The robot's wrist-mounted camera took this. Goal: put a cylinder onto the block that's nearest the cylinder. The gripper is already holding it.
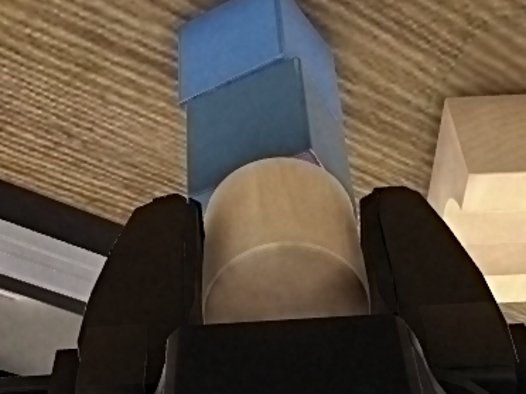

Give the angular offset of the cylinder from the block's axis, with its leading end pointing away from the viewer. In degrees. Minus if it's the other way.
+20

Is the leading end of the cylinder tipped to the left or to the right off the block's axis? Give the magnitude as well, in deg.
0°

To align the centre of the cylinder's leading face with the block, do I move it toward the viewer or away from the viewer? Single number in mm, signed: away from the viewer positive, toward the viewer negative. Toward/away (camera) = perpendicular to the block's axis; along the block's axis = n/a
+16.2

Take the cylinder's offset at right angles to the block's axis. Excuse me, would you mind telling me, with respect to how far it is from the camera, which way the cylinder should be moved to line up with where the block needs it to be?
Farther from the camera
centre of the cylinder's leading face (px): (279, 221)
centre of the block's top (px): (276, 212)
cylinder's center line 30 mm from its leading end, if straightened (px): (291, 355)
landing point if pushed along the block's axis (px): (273, 163)
